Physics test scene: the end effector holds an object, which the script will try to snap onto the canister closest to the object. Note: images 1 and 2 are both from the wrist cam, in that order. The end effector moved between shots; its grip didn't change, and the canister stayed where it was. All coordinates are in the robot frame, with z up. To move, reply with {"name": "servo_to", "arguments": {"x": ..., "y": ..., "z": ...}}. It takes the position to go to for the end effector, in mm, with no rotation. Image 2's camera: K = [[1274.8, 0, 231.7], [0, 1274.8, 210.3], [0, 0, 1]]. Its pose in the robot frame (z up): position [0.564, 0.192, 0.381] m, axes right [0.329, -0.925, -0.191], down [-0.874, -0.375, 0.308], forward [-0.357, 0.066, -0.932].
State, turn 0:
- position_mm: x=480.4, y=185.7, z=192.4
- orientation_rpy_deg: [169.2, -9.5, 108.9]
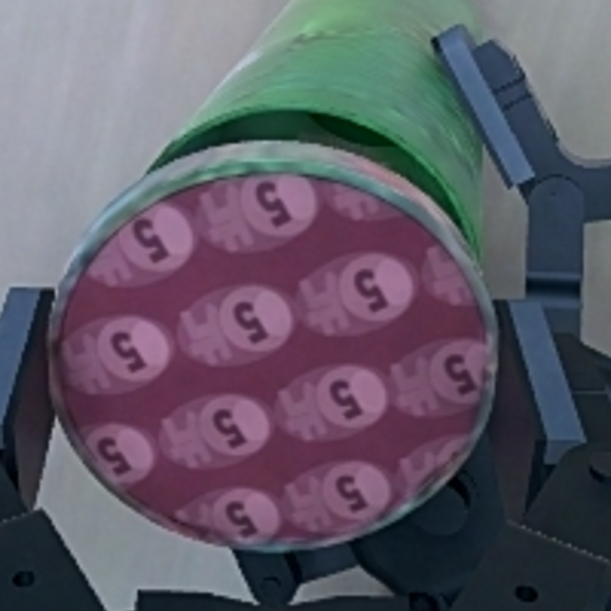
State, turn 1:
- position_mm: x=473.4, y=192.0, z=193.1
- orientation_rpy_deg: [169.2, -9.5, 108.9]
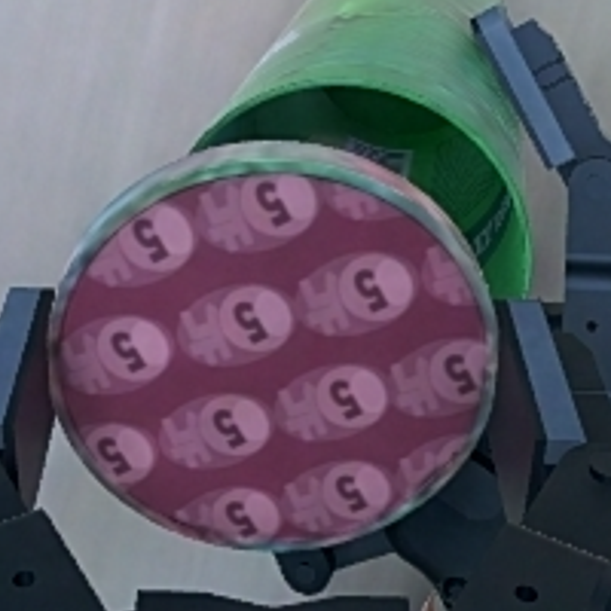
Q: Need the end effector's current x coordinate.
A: 473.4

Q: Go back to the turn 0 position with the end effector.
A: {"name": "servo_to", "arguments": {"x": 480.4, "y": 185.7, "z": 192.4}}

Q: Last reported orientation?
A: [169.2, -9.5, 108.9]

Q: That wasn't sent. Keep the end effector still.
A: {"name": "servo_to", "arguments": {"x": 473.4, "y": 192.0, "z": 193.1}}
